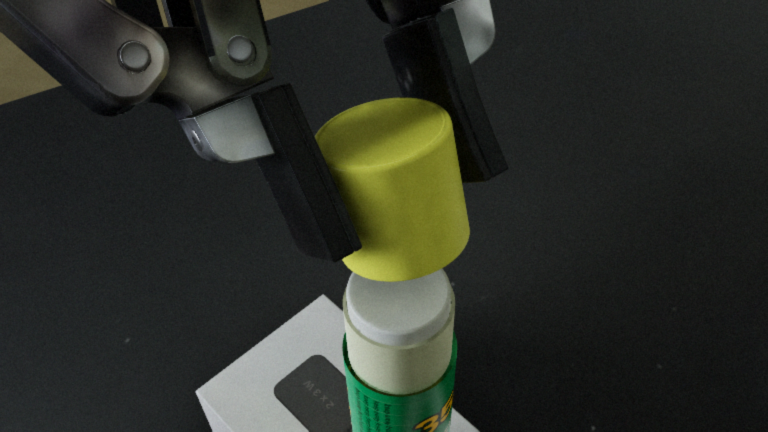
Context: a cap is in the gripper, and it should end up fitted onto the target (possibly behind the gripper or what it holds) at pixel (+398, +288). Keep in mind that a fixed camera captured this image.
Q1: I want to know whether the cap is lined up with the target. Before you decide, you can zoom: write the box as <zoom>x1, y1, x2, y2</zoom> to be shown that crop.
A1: <zoom>240, 50, 590, 400</zoom>
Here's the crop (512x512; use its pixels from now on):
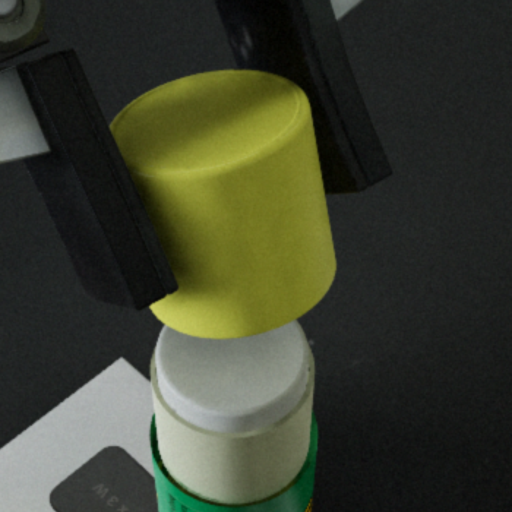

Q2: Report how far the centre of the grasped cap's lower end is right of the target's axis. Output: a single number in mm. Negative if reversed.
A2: 1.5

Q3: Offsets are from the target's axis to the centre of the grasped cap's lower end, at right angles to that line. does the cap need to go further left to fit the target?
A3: yes

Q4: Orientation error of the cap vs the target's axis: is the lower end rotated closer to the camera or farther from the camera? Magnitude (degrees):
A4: 13 degrees closer

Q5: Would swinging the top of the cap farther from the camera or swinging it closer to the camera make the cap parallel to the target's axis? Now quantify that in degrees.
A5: 13 degrees closer

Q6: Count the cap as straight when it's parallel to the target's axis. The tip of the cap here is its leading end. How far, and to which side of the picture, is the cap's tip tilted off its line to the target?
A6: 10° to the right

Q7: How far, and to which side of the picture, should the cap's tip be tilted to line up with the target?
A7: 10° to the left

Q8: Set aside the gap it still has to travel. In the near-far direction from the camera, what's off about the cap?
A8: It's too far from the camera.

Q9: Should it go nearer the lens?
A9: Yes
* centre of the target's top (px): [232, 348]
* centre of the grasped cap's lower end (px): [240, 275]
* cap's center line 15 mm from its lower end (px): [223, 197]
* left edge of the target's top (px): [154, 349]
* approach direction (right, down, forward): [0.03, 0.67, 0.74]
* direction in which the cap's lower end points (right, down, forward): [0.19, 0.80, 0.57]
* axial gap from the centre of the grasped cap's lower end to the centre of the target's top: 10.1 mm
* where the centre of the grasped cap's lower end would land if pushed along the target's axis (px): [240, 315]
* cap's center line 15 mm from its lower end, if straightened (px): [239, 210]
